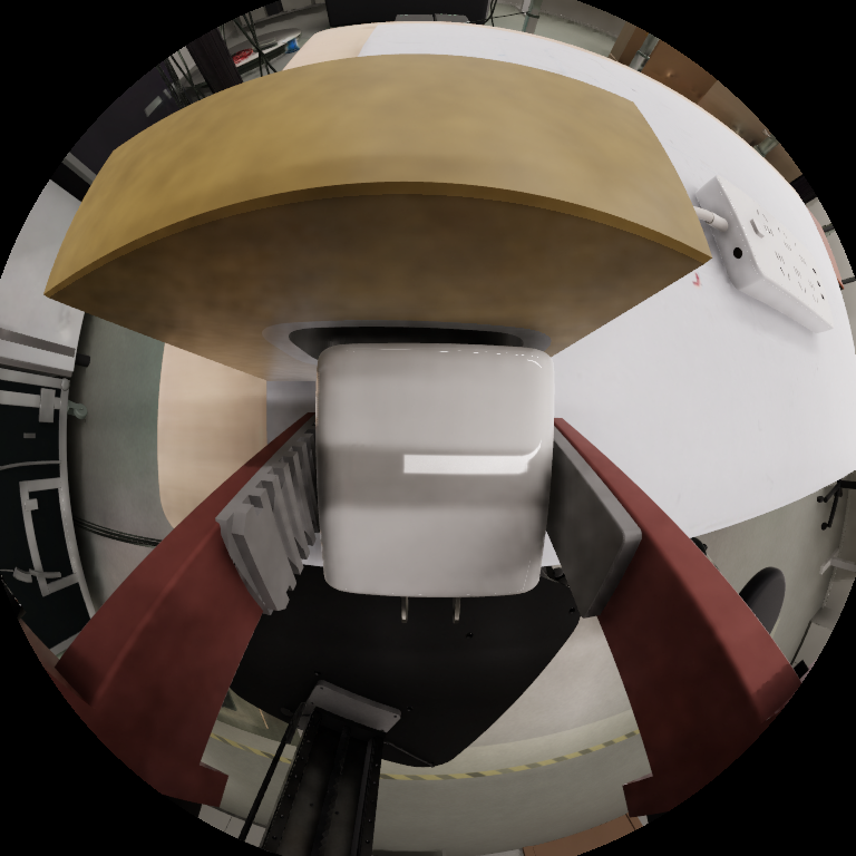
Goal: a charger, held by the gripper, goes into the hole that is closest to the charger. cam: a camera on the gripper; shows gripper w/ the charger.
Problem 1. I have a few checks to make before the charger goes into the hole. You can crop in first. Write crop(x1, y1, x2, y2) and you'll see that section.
crop(150, 250, 650, 750)
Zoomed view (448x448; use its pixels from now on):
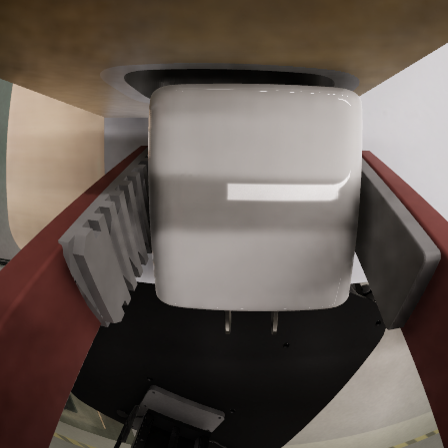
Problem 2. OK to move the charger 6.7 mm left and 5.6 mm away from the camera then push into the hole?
Not yet. Tilt the charger's back end 4° towards the camera, pivoting on its leading end. Then make that move, and guide it straight in.
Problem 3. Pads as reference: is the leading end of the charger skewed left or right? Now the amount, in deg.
0°
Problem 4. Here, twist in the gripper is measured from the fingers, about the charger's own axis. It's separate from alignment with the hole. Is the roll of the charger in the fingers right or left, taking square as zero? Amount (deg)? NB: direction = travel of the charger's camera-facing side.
1° right
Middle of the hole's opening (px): [229, 89]
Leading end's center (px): [255, 94]
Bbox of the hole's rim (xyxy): [123, 68, 333, 105]
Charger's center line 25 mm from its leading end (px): [254, 197]
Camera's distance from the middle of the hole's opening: 7.4 cm
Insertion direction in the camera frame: [0.03, -1.00, 0.03]
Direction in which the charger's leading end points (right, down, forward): [0.02, -1.00, -0.04]
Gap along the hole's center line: 2.4 mm
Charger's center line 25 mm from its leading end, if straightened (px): [252, 198]
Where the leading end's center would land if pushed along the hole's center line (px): [256, 84]
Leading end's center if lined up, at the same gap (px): [228, 98]
